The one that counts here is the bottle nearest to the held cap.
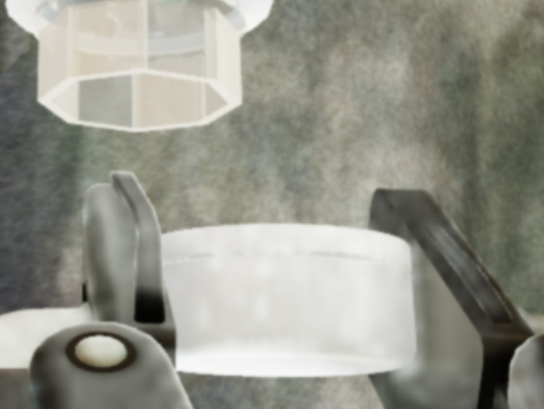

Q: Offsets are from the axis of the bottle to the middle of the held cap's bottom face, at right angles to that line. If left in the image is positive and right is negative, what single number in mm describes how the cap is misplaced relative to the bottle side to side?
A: -14.1 mm
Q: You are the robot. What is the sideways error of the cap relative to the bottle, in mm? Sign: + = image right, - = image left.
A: +14.1 mm
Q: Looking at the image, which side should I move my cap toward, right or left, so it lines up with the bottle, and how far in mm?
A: Left, 14.1 mm
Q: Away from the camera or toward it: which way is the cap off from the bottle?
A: toward
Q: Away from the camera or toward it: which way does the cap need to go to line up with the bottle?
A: away
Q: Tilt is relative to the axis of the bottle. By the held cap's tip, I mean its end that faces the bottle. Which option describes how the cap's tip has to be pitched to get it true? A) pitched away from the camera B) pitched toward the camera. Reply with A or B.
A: A
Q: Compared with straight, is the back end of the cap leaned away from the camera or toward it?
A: Away from the camera
